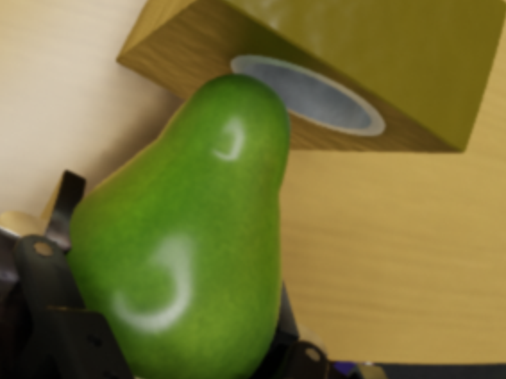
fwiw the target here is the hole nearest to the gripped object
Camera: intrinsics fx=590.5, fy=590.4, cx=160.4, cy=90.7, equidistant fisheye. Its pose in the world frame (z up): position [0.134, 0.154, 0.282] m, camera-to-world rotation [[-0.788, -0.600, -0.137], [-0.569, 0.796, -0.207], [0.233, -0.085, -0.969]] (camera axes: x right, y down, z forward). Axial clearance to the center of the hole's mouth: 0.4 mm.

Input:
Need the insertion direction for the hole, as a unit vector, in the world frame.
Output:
[0.15, -0.99, 0.00]
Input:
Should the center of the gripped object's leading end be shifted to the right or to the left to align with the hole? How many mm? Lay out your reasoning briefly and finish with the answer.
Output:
Leading end at (256, 82), hole at (306, 98)
Gap along the axis ≈ 0.4 mm
Pushed straight in, it lands at (256, 80)
Its miss has a component of 52.7 px to the left
Scale that way ≈ 3.5 px/mm
Offset = 52.7 / 3.5 = 15.1 mm
=> 15.1 mm right
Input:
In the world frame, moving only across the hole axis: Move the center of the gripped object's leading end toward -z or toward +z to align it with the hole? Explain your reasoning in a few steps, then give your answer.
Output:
Move to the right ≈ 15.0 mm, along [-0.93, -0.14, 0.35]
Move away from the viewer ≈ -5.2 mm, along [-0.35, -0.05, -0.94]
z: 15.0 × 0.35 + -5.2 × -0.94 = 10.1 mm
=> +z
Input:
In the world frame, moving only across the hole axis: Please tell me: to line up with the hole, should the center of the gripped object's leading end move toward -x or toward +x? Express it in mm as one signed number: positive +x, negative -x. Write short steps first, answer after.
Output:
Move to the right ≈ 15.0 mm, along [-0.93, -0.14, 0.35]
Move away from the viewer ≈ -5.2 mm, along [-0.35, -0.05, -0.94]
x: 15.0 × -0.93 + -5.2 × -0.35 = -12.1 mm
=> -12.1
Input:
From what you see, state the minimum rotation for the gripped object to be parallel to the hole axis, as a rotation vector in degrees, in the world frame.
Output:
[-1, 0, -1]
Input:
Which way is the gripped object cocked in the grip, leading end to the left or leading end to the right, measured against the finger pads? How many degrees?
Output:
1° right
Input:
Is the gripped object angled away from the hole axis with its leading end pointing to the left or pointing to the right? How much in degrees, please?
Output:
1° left
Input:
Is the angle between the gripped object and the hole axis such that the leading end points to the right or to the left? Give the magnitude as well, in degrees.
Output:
1° left
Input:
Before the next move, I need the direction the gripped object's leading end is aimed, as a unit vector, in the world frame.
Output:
[0.16, -0.99, -0.02]
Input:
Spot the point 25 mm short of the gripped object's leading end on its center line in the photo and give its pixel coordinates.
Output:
(221, 160)
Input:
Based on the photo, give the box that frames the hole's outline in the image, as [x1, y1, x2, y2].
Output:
[244, 63, 370, 129]
